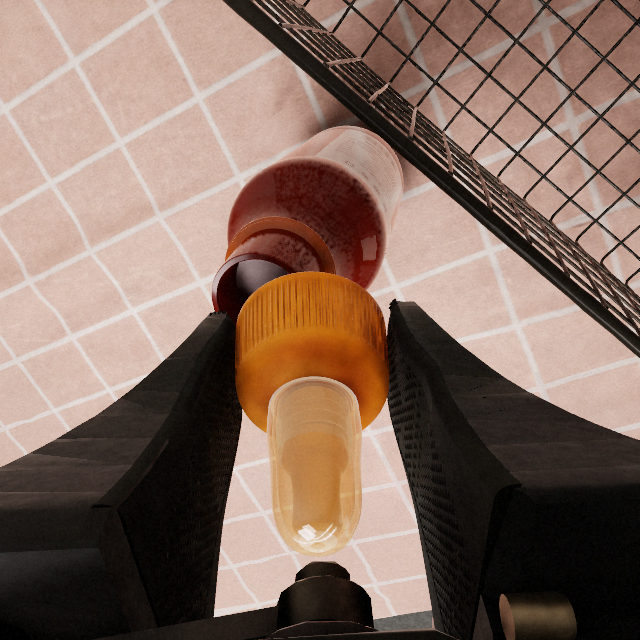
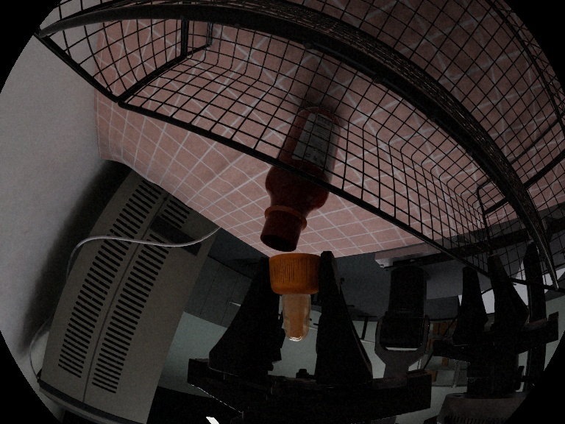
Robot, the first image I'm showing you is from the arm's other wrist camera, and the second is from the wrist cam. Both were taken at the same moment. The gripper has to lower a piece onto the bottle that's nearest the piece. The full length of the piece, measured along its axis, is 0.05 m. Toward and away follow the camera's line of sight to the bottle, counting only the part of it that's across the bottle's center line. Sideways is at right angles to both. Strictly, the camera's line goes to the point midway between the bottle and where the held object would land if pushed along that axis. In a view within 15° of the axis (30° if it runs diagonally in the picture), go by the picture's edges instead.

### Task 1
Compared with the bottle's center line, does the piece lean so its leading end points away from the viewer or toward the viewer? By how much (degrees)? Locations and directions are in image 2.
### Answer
toward, 6 degrees
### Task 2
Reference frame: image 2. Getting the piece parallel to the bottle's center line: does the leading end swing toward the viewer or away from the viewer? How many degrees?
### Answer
away, 6 degrees
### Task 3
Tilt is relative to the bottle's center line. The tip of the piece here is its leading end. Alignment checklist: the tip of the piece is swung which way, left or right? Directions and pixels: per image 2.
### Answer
left
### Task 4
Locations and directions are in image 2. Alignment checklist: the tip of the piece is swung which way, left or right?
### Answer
left
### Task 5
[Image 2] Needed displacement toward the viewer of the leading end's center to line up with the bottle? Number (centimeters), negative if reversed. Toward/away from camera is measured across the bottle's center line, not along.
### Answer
-0.4
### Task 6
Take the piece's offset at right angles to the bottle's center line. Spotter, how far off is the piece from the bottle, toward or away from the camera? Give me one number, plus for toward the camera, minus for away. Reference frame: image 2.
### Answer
+4 mm
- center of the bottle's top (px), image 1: (259, 302)
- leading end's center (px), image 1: (310, 332)
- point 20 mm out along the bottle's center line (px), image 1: (231, 342)
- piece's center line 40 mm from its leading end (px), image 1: (313, 491)
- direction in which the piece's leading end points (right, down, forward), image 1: [-0.02, -0.62, 0.78]
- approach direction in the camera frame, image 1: [0.19, -0.44, 0.88]
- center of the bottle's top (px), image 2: (277, 243)
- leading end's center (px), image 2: (295, 259)
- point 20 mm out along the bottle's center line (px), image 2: (268, 271)
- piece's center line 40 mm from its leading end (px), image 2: (295, 325)
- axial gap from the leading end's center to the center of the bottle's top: 0.8 cm
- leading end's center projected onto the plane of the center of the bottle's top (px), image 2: (299, 247)
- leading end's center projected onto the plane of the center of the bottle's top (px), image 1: (318, 316)
